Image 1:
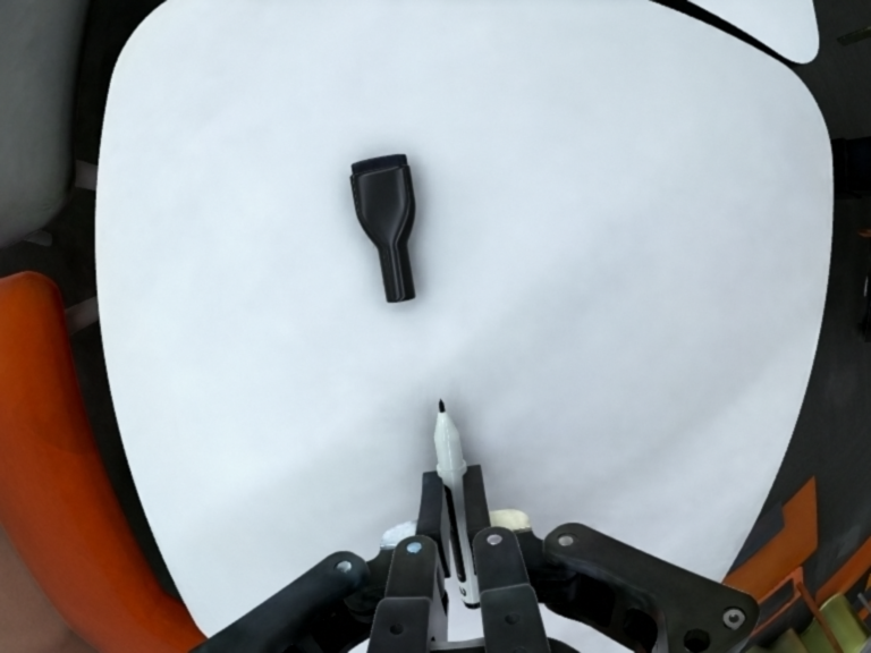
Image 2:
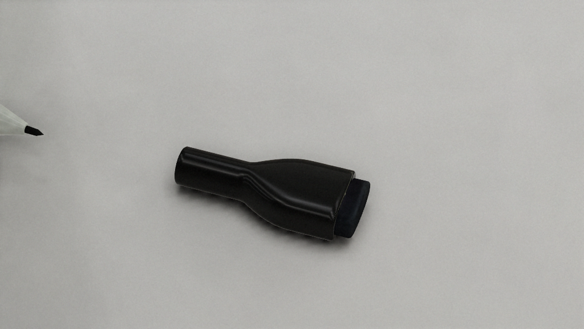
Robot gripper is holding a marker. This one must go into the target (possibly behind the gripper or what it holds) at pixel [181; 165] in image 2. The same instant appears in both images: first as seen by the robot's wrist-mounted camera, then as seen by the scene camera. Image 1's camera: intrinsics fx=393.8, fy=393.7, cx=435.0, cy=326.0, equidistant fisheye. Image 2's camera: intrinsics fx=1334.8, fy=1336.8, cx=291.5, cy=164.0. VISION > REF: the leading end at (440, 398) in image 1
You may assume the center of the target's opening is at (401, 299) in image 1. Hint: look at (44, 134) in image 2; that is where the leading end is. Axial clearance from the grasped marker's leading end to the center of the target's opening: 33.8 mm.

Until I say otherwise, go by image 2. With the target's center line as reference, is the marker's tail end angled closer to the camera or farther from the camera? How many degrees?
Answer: 4 degrees closer

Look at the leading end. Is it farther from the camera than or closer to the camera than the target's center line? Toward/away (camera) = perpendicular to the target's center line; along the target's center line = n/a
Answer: closer

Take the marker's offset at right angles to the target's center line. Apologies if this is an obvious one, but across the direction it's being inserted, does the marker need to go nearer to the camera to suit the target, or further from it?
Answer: further

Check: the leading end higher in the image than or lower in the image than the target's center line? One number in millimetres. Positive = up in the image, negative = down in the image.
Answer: -1

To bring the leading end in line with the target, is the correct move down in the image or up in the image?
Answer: up

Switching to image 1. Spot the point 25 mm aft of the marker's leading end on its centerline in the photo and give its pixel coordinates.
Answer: (450, 462)

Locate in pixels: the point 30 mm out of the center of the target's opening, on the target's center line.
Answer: (416, 383)

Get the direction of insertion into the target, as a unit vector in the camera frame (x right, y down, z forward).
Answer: [-0.15, -0.96, -0.22]

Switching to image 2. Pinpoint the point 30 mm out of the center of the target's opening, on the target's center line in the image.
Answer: (73, 138)

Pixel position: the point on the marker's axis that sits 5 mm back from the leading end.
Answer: (26, 129)

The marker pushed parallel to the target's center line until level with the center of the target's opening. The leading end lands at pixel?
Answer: (168, 166)

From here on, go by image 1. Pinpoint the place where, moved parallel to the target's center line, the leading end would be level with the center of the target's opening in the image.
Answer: (424, 299)

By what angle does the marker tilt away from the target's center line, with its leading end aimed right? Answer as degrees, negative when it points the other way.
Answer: 0

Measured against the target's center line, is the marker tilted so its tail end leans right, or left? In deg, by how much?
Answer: 0 degrees
